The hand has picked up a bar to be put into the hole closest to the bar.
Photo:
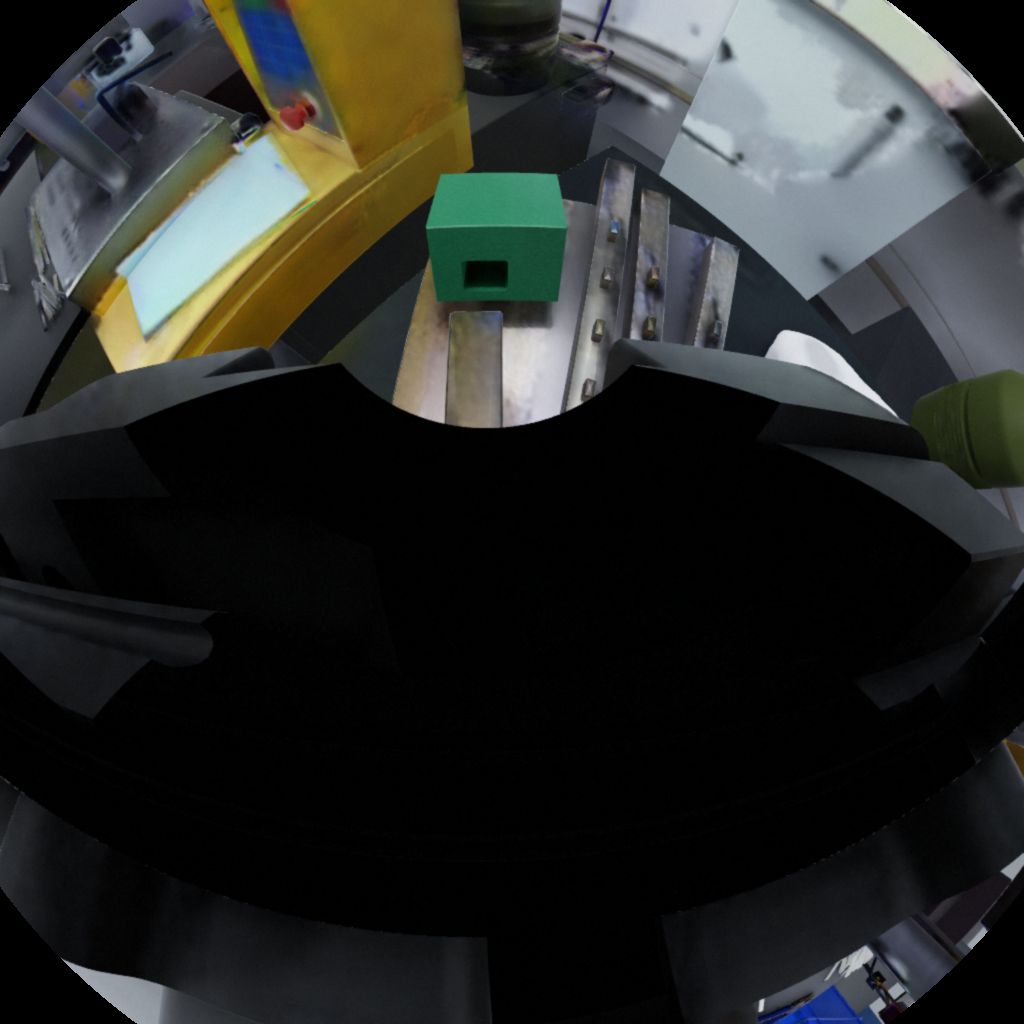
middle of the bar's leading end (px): [477, 322]
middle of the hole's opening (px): [485, 276]
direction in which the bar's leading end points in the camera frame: [-0.01, -0.98, 0.18]
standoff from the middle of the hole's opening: 35 mm
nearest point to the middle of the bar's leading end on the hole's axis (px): [481, 332]
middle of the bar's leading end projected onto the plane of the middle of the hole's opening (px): [481, 266]
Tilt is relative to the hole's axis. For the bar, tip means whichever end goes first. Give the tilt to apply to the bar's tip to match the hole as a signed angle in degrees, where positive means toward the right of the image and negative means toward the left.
+2°
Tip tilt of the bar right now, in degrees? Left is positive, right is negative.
+2°
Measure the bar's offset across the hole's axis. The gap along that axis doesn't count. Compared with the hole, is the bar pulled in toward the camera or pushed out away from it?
Pulled in
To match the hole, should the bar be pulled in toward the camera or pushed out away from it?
Pushed out
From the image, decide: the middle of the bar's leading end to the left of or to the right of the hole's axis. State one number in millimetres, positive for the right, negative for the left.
-2
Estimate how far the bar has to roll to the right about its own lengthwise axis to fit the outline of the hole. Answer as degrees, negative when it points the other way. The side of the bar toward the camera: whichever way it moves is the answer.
0
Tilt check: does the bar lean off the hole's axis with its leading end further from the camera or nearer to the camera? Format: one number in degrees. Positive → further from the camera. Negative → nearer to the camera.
-11
